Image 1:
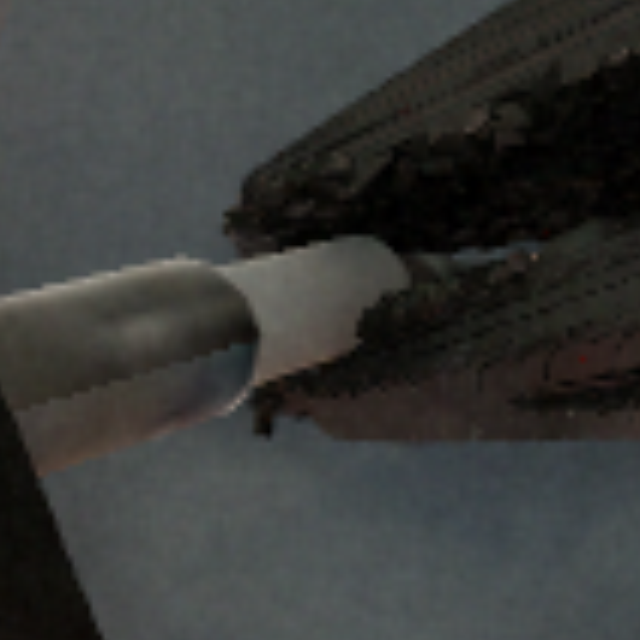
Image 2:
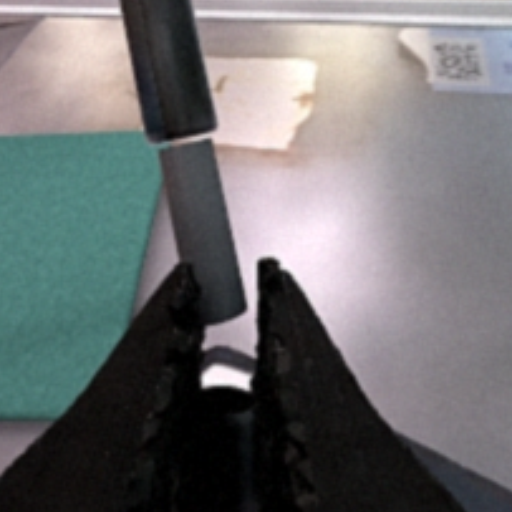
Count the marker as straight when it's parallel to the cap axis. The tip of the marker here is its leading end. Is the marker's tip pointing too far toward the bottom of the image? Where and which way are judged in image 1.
No
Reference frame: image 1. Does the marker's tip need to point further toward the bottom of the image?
Yes
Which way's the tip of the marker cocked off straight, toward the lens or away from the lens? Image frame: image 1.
Away
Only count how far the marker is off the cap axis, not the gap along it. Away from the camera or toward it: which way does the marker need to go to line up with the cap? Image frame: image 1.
away
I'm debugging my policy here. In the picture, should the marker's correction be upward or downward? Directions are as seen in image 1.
Downward
